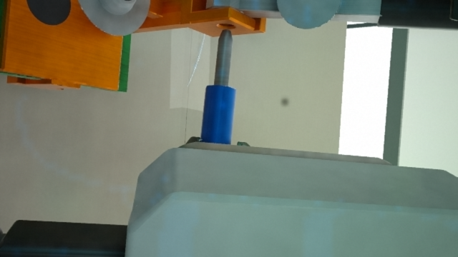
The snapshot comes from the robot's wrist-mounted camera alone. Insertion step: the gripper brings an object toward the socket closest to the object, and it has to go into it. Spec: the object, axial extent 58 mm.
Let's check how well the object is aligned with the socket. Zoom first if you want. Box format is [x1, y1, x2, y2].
[170, 0, 280, 110]
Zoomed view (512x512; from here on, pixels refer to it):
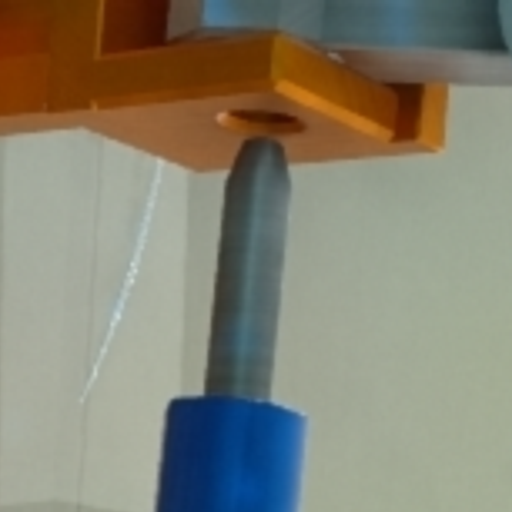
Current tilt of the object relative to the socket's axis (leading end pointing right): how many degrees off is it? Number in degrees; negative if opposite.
0.6
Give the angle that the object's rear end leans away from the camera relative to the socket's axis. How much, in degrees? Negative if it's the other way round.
-5.8
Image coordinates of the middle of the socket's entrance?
x=262, y=121
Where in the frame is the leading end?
x=263, y=142
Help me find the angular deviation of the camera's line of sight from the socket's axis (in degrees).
76.5
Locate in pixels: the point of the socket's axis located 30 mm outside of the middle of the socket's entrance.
x=232, y=457
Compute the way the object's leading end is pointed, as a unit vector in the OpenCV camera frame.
[0.10, -0.99, 0.11]
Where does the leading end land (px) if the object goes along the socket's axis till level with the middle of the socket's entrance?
x=265, y=122
